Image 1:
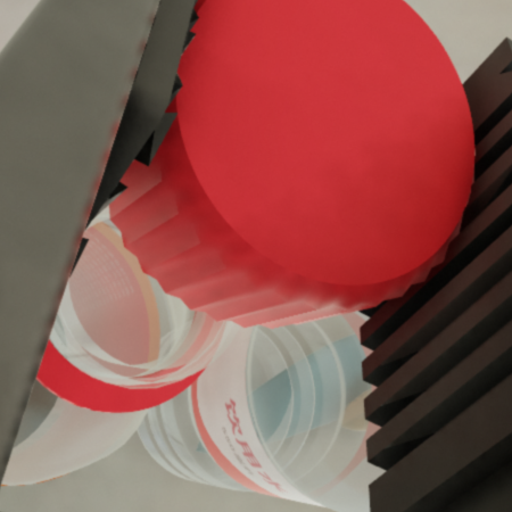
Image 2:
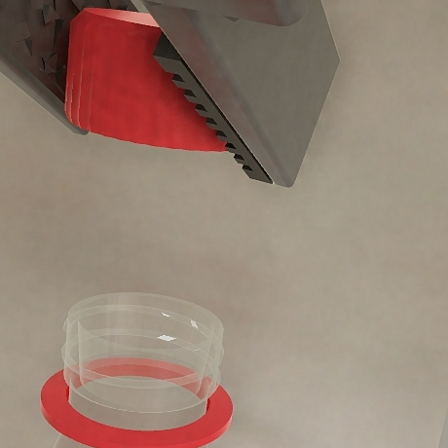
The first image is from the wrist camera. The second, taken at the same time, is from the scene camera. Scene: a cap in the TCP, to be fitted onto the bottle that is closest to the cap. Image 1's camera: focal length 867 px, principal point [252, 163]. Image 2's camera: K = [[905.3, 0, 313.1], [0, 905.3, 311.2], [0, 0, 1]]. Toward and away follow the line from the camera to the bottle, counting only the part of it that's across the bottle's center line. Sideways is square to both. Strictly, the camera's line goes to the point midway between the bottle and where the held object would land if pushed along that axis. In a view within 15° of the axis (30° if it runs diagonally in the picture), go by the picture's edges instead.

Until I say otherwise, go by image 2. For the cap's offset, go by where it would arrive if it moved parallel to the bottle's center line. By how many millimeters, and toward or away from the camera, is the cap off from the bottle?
6.2 mm away from the camera.
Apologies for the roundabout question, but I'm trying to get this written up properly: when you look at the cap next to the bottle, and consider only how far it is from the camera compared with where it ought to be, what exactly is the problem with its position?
It's too far from the camera
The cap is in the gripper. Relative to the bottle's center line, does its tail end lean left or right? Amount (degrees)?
0 deg
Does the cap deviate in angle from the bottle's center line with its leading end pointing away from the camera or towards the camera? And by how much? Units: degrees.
Towards, 1 deg
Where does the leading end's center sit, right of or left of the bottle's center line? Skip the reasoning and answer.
Left
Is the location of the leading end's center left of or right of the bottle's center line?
Left
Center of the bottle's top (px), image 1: [157, 277]
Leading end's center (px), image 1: [249, 168]
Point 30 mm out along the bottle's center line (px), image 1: [263, 232]
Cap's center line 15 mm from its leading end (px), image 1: [328, 119]
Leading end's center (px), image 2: [163, 129]
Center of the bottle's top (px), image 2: [147, 320]
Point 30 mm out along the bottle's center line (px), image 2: [166, 139]
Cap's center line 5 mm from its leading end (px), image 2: [166, 97]
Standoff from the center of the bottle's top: 30.3 mm
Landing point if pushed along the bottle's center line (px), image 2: [144, 306]
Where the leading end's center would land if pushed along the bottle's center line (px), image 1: [146, 229]
